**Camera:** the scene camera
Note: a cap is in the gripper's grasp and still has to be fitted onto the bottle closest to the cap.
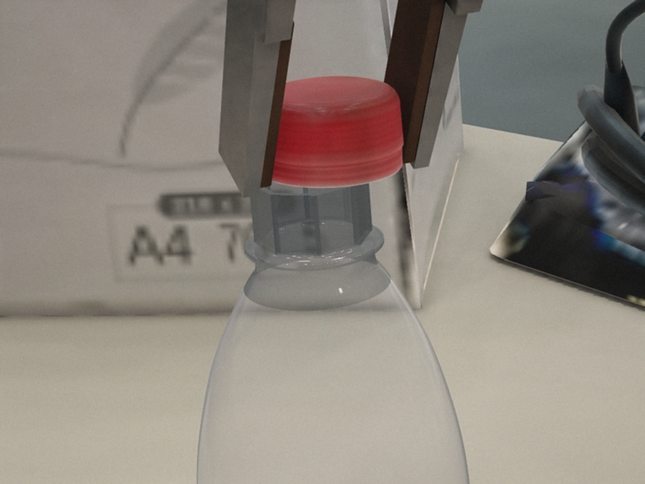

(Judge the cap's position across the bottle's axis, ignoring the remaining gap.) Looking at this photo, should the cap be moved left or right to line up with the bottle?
It should be moved left.

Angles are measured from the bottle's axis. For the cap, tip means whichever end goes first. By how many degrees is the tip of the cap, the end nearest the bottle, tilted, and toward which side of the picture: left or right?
1.5° to the left

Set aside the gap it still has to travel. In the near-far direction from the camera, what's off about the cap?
It's too near the camera.

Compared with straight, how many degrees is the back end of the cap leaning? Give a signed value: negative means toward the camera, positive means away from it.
+2.2°

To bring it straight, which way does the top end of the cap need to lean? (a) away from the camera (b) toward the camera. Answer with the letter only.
b

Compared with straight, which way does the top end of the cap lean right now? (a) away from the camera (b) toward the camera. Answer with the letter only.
a
